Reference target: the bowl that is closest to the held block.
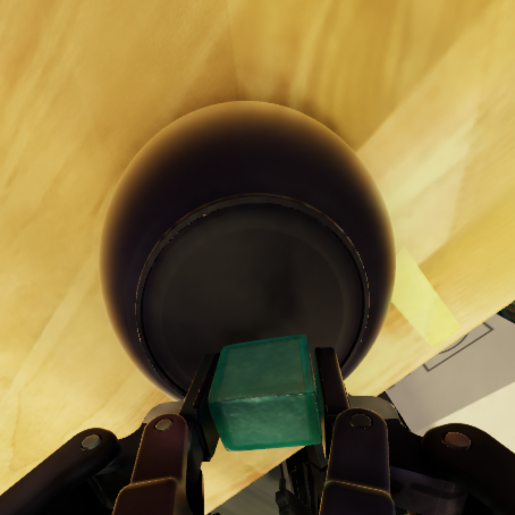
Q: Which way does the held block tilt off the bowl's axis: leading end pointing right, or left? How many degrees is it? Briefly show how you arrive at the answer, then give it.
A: Leading end at (269,364)
30 mm back along its center line: (266,415)
If it were straight, that would be at (280,414)
The difference has a component of 13.8 px left
At about 3.06 px/mm, that's 13.8 / 3.06 = 4.5 mm
Its rear end leans asin(4.5 / 30) = 9° that way, so its leading end points right
Final answer: Right, 9°
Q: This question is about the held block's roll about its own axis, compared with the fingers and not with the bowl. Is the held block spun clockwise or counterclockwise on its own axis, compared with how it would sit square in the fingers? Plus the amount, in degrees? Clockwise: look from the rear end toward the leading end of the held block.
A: Counterclockwise, 6°
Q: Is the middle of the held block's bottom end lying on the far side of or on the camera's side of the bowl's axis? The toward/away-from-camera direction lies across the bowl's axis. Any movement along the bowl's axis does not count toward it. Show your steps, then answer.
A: Leading end at (269,364), bowl at (253,327)
Gap along the axis ≈ 22.1 mm
Pushed straight on, it lands at (263,339)
Its miss has a component of 13.5 px away from the camera
Scale that way ≈ 1.93 px/mm
Offset = 13.5 / 1.93 = 7.0 mm
Final answer: Far side
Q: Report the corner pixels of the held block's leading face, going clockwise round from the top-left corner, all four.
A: (222,345), (306,331), (313,383), (238,393)
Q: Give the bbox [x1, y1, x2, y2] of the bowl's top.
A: [142, 202, 362, 410]
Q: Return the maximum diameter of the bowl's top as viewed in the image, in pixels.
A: 222 px
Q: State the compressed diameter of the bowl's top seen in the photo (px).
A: 206 px
